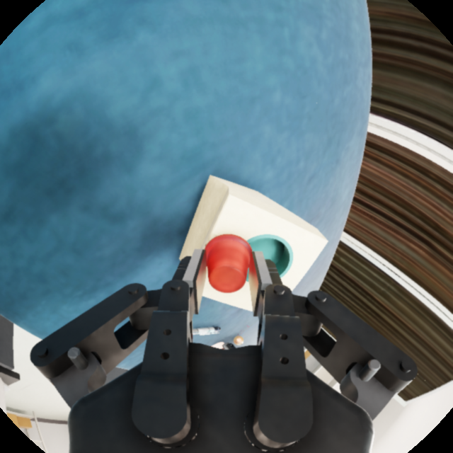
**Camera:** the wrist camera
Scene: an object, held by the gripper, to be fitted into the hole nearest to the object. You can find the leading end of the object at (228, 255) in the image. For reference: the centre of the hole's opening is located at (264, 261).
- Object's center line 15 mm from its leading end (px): (227, 268)
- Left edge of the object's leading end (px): (204, 258)
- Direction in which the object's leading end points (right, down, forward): [0.03, -0.42, 0.91]
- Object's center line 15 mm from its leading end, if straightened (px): (228, 268)
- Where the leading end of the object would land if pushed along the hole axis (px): (228, 254)
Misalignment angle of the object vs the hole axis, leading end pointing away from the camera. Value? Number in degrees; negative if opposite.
-1
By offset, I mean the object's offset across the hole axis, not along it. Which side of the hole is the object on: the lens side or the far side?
the lens side
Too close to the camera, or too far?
Too close.
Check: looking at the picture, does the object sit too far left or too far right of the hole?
Too far left
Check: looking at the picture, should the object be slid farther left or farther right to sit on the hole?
Farther right
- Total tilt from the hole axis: 2°
